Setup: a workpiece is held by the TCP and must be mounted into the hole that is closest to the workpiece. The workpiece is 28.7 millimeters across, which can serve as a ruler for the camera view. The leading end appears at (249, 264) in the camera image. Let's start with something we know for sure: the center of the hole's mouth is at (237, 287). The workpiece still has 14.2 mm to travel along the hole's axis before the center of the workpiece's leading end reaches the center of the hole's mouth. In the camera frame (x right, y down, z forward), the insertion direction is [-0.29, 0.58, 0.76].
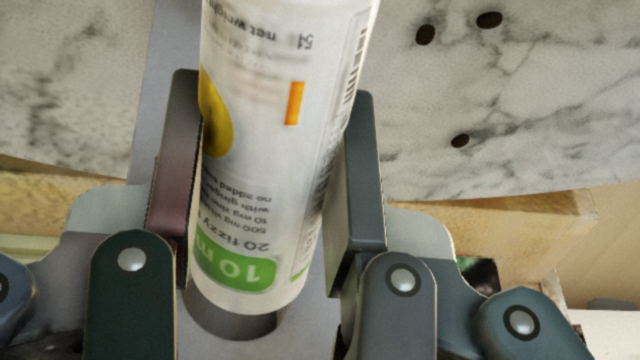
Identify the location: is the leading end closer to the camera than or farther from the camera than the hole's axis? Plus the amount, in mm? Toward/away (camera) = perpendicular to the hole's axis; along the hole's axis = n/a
Closer, 0.6 mm

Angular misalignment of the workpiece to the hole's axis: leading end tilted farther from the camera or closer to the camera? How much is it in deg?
Closer, 4°

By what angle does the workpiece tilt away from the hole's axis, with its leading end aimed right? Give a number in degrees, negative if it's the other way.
8

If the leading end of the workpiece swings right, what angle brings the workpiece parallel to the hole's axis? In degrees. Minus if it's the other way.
-8
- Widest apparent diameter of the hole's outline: 113 px
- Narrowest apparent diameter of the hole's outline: 100 px
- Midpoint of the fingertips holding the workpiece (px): (270, 110)
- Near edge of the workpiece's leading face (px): (229, 311)
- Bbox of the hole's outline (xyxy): [180, 239, 292, 341]
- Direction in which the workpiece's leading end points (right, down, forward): [-0.17, 0.68, 0.71]
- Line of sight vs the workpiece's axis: 36°
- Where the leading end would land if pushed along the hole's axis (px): (238, 290)
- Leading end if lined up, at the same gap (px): (248, 261)
